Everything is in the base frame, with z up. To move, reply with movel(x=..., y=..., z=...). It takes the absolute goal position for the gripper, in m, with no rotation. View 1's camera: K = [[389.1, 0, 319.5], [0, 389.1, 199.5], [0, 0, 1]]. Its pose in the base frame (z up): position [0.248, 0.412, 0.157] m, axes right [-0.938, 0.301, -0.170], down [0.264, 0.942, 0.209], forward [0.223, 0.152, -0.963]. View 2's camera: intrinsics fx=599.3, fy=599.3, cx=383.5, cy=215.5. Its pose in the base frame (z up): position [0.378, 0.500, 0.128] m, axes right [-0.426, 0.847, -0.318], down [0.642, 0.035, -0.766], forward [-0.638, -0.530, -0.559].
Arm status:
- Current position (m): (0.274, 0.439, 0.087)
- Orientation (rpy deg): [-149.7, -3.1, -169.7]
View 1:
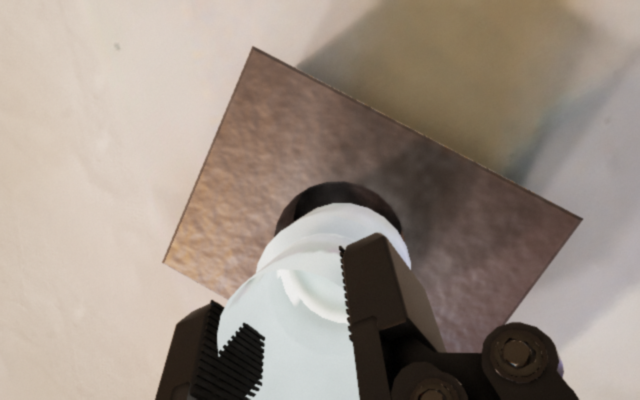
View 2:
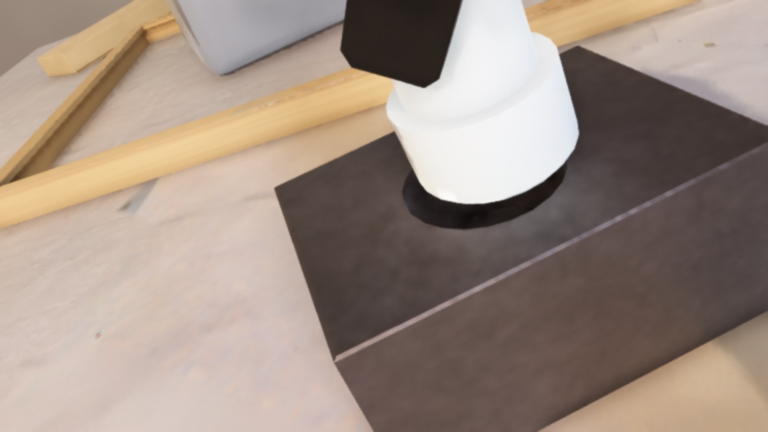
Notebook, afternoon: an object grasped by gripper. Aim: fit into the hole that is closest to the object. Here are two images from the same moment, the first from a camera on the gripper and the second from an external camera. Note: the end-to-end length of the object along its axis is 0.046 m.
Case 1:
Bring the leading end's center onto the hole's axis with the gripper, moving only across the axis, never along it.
movel(x=0.275, y=0.434, z=0.087)
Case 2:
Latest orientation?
[-149.7, -3.1, -169.7]
